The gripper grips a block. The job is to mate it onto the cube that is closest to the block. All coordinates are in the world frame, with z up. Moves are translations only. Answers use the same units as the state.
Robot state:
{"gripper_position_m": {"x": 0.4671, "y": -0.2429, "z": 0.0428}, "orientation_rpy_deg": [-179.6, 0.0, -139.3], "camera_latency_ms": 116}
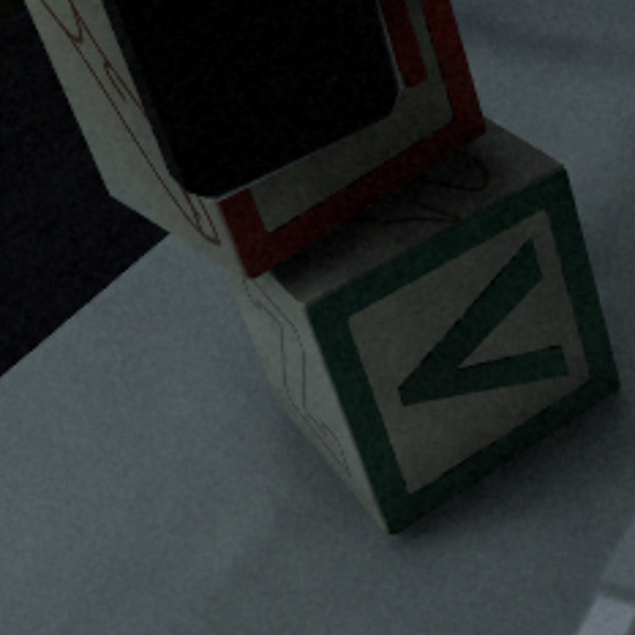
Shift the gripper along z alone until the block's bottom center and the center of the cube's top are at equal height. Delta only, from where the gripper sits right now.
{"x": 0.0000, "y": 0.0000, "z": -0.0017}
